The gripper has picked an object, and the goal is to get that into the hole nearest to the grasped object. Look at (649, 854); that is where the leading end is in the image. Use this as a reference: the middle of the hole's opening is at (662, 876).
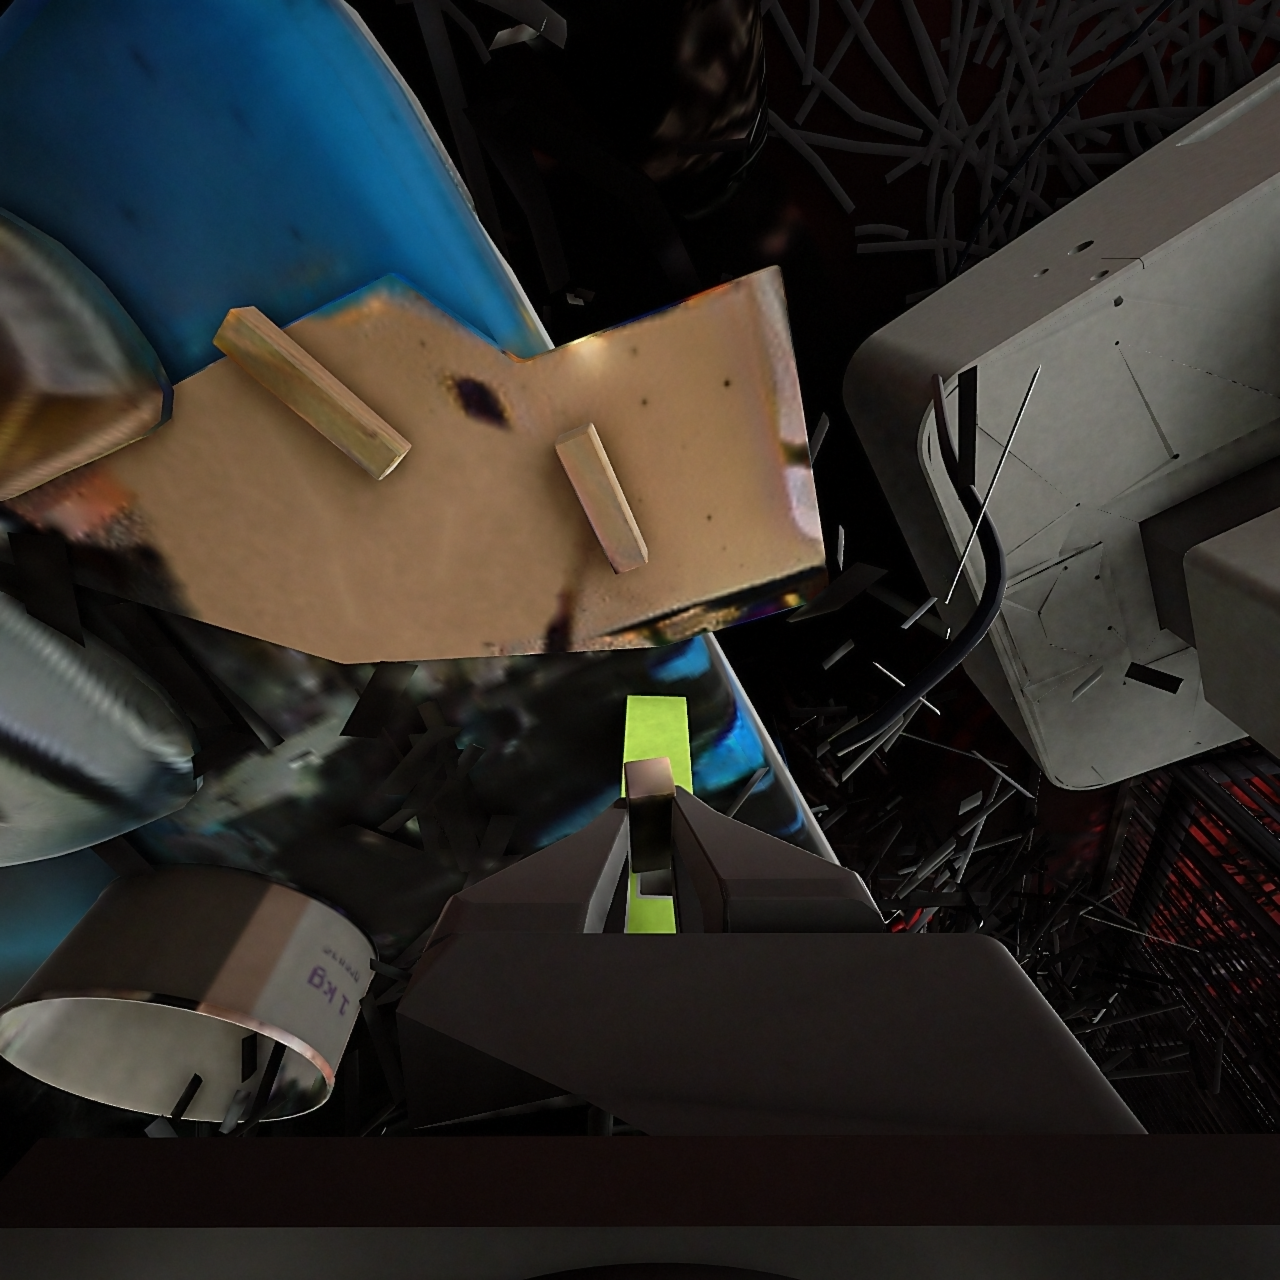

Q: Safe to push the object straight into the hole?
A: No. Swing the object's back end 10° farther from the camera, pivoting on its leading end. Turn it 9° clockwise, as seen from its back end. Move the object 4.0 mm right and 4.3 mm closer to the camera. Then guide it straight in.

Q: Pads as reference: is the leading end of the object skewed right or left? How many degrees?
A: 0°

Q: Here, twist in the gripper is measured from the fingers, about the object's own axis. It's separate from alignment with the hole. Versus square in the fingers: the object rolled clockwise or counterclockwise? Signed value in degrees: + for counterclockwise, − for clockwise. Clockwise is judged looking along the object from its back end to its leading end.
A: 8
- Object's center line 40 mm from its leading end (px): (649, 776)
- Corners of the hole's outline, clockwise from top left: (640, 858), (683, 859), (685, 896), (640, 895)
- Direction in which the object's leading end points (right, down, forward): [0.01, 0.72, 0.70]
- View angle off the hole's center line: 33°
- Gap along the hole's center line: 3.5 mm
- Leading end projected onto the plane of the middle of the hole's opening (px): (649, 862)
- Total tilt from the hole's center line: 10°
